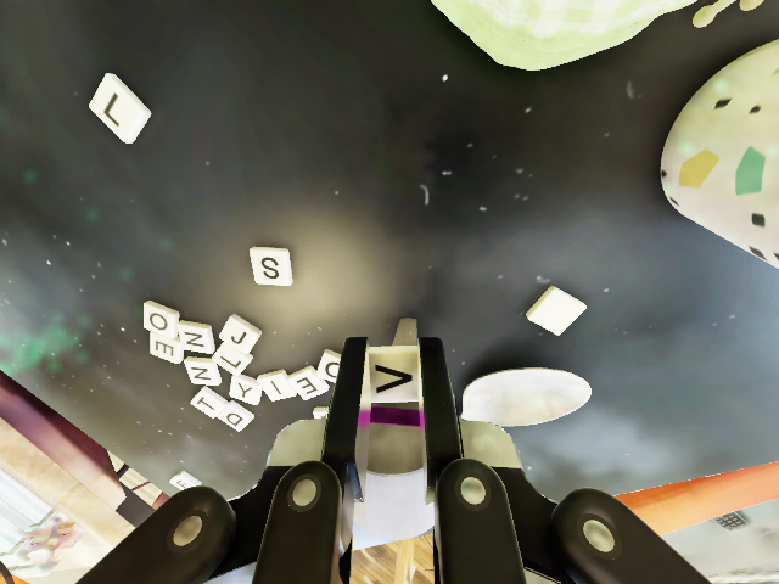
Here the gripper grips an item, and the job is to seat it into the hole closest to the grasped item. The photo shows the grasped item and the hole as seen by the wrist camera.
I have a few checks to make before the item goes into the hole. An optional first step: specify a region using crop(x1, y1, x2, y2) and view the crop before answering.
crop(310, 320, 450, 460)
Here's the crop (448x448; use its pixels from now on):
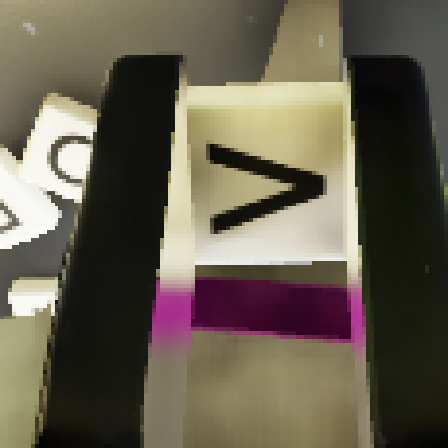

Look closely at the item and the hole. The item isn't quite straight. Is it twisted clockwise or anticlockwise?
anticlockwise

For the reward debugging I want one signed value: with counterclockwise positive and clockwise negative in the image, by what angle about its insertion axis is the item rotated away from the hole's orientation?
9°

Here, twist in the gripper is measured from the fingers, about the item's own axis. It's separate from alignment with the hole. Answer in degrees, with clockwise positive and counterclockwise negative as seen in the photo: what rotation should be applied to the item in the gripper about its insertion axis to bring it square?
+3°

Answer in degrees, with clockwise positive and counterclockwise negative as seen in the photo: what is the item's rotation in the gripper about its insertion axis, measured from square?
-3°

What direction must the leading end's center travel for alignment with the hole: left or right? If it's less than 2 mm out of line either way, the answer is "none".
none

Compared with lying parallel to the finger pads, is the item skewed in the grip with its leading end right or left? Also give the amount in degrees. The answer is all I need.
0°

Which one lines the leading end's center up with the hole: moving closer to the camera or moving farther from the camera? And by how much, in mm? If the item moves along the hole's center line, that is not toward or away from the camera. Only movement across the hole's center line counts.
closer, 0.4 mm

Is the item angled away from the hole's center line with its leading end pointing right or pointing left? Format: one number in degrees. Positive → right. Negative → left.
-1

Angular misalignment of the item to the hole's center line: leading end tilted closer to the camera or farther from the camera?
closer

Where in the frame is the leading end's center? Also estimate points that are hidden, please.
[268, 253]

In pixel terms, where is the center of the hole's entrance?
[264, 307]

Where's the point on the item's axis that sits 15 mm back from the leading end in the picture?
[264, 124]

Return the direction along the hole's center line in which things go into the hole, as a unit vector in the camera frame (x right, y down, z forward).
[0.04, 0.89, 0.44]

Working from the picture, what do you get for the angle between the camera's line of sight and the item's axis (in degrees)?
52°

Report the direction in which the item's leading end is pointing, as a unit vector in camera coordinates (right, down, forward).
[0.03, 0.94, 0.33]

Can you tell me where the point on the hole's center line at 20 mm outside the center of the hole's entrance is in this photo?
[257, 156]

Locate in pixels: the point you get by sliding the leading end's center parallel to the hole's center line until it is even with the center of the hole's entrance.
[270, 303]

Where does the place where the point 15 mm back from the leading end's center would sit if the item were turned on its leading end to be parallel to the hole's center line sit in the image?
[263, 136]
